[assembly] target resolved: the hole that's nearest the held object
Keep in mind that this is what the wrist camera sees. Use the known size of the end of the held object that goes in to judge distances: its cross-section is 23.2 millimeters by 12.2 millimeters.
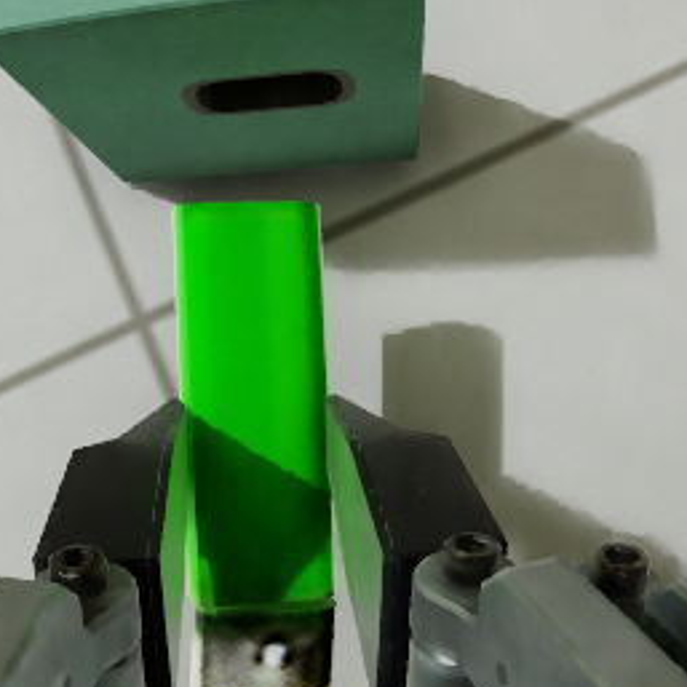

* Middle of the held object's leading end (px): [245, 208]
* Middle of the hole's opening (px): [269, 93]
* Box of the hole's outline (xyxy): [195, 72, 342, 112]
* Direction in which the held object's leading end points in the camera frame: [-0.03, -1.00, 0.07]
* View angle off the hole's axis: 67°
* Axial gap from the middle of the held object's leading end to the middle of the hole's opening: 22.2 mm
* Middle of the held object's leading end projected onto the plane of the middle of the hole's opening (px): [240, 79]
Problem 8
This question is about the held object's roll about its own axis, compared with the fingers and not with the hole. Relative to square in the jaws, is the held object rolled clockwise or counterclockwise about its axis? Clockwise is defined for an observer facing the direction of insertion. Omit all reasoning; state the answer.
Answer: Clockwise
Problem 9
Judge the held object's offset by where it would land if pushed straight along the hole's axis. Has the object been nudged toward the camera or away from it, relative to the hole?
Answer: Toward it
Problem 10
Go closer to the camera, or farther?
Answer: Farther.
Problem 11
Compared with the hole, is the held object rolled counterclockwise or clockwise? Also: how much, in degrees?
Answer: Clockwise, 18°
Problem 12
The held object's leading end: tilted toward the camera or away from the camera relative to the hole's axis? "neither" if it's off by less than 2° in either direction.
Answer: Toward
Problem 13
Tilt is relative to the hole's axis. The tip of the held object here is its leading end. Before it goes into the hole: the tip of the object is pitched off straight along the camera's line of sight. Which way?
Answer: Toward the lens
